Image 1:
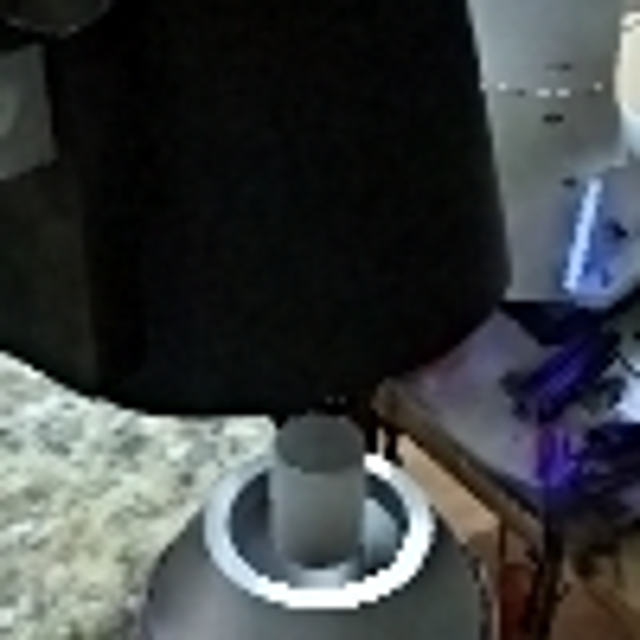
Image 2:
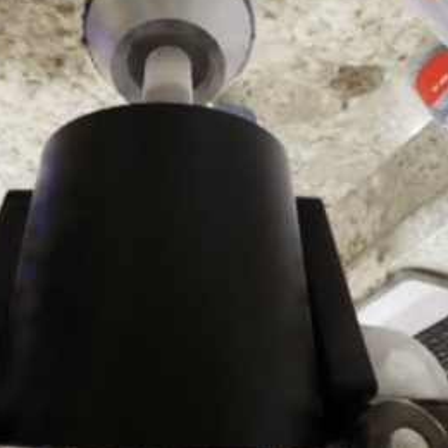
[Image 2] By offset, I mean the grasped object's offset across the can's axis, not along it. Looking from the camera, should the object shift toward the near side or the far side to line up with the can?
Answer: Near side
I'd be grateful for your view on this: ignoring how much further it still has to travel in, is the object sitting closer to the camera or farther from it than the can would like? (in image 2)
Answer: farther
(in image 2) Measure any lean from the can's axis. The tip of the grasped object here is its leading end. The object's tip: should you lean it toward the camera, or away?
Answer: away
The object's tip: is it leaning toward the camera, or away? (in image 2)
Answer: toward
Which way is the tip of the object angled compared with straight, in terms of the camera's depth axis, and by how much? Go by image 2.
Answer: Toward the camera, 16°
